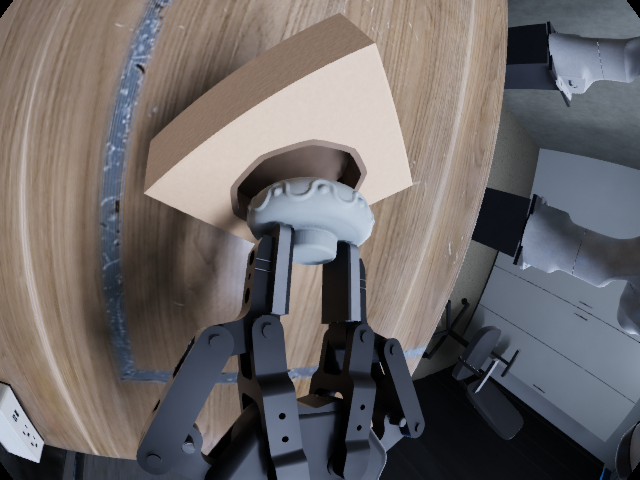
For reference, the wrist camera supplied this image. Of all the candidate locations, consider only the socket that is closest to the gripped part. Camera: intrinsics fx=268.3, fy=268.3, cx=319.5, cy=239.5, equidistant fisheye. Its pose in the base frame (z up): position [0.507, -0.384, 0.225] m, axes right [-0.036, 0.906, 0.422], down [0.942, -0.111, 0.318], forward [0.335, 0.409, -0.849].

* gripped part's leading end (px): [310, 208]
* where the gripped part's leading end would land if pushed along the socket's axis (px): [305, 192]

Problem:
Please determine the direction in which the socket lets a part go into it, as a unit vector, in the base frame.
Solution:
[-0.68, 0.00, -0.73]

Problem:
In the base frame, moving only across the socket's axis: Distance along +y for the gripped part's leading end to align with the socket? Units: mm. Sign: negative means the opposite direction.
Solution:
-2.9
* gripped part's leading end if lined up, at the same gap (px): [305, 208]
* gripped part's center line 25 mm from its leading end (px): [308, 254]
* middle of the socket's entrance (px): [300, 192]

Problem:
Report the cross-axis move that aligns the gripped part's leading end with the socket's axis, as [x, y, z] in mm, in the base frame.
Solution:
[-0.1, -2.9, 0.0]

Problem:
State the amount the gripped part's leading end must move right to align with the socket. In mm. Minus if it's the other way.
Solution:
-2.6

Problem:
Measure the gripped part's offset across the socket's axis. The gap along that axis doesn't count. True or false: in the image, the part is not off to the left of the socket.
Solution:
True
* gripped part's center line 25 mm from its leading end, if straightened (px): [325, 252]
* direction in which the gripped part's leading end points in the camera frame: [0.02, -0.91, 0.40]
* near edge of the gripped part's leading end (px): [301, 174]

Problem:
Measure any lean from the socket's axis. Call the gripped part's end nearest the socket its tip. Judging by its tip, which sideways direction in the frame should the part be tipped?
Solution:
Left

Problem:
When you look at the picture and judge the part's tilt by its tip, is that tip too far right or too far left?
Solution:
The tip is too far right.
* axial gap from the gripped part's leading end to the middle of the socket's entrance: 10.4 mm
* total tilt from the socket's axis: 18 degrees
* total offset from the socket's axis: 2.9 mm
